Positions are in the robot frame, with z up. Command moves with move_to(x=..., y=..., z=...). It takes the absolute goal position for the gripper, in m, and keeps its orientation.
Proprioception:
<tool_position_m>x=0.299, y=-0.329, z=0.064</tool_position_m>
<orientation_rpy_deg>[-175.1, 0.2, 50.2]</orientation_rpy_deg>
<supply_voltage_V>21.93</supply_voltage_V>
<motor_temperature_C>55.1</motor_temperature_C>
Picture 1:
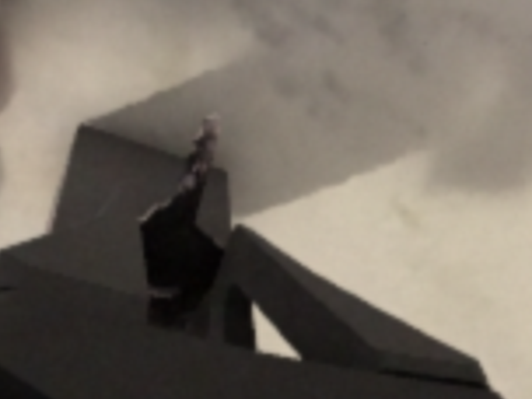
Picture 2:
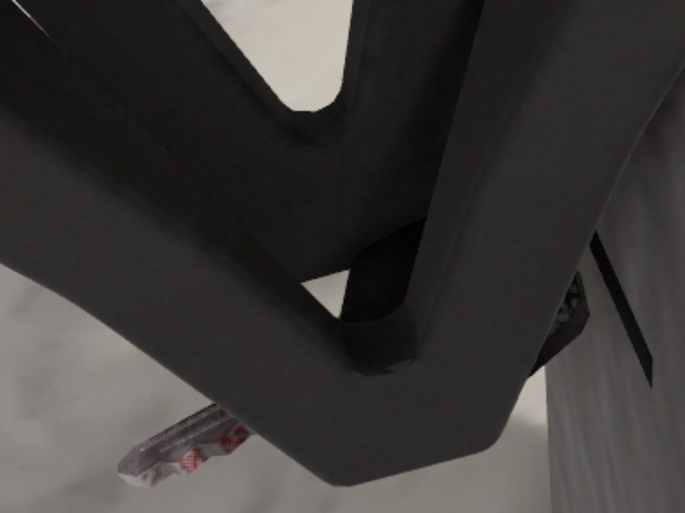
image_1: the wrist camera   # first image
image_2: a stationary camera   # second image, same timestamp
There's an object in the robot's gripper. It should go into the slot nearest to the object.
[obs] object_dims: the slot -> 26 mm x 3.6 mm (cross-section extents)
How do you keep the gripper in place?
move_to(x=0.299, y=-0.329, z=0.064)
